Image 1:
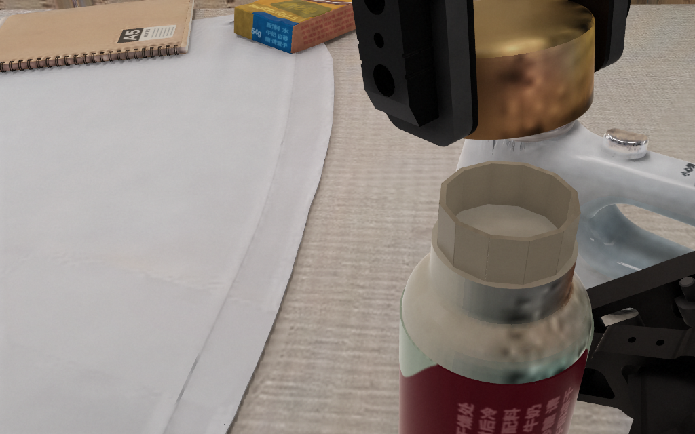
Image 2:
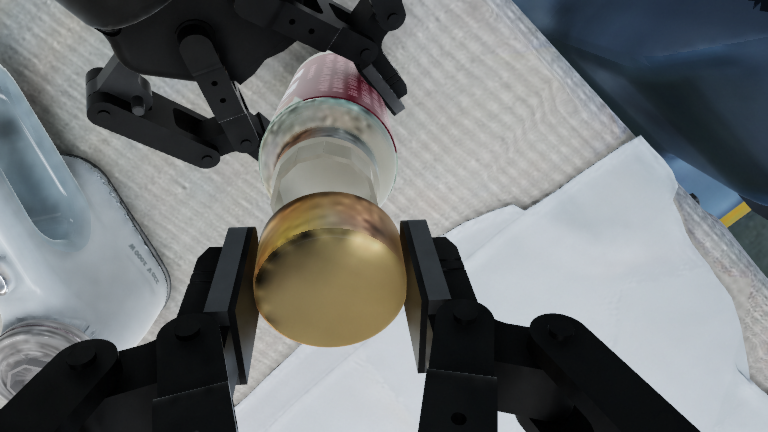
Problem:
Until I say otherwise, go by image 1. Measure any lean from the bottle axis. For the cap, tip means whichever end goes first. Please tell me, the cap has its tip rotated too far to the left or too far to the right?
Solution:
Too far to the right.
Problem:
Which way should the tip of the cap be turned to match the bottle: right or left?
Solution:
Left
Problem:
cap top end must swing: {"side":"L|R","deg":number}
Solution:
{"side":"R","deg":7}
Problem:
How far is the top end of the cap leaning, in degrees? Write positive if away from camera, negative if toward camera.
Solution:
+4°
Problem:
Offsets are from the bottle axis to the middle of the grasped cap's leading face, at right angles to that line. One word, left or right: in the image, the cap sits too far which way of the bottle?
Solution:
left
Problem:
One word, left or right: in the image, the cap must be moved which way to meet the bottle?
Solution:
right
